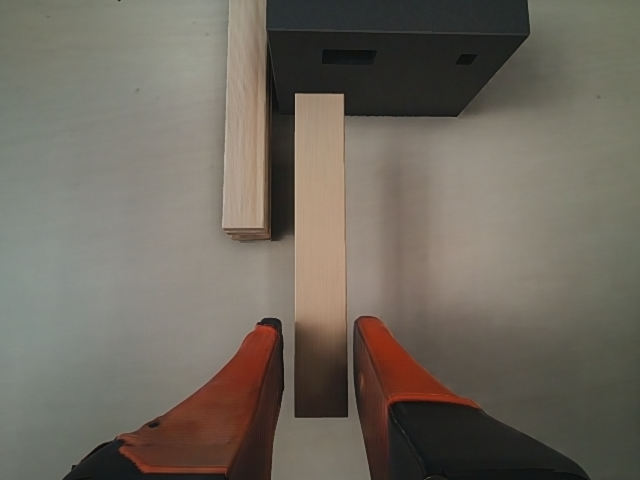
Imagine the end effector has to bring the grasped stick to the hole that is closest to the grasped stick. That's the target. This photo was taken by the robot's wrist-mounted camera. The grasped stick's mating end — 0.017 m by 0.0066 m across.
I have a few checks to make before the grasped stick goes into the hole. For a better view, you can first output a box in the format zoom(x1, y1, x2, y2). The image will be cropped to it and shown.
zoom(200, 10, 490, 300)
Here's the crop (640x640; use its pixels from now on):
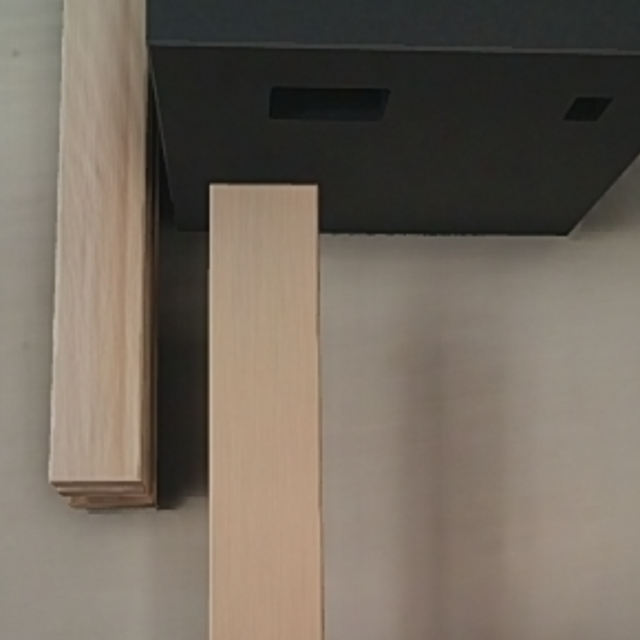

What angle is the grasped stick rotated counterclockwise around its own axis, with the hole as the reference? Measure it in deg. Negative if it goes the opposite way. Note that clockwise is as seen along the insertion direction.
1

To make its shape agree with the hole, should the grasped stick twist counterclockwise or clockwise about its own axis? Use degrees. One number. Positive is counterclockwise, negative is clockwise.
-1

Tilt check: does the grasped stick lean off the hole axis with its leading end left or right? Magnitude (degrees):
0 deg

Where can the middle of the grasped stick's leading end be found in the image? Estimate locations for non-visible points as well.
(263, 192)

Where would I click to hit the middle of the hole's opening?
(328, 104)

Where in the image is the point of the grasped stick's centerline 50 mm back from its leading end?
(265, 503)

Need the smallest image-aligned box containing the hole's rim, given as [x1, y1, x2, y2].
[268, 86, 391, 121]

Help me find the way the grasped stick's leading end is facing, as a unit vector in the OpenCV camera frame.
[0.00, -0.99, 0.11]

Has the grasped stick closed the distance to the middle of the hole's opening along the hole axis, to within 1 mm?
No

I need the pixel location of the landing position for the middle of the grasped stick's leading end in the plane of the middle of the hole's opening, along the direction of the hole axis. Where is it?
(263, 104)

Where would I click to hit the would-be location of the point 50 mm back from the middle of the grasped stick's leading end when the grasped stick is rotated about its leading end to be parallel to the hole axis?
(265, 502)
